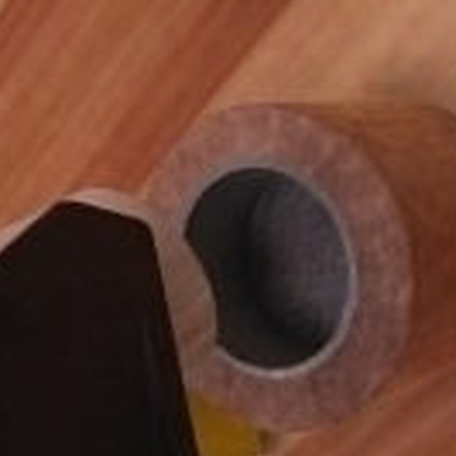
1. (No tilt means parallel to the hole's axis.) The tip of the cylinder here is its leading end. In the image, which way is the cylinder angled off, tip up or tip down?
Tip up
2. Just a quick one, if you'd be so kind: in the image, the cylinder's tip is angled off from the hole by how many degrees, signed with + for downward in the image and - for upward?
-14.0°
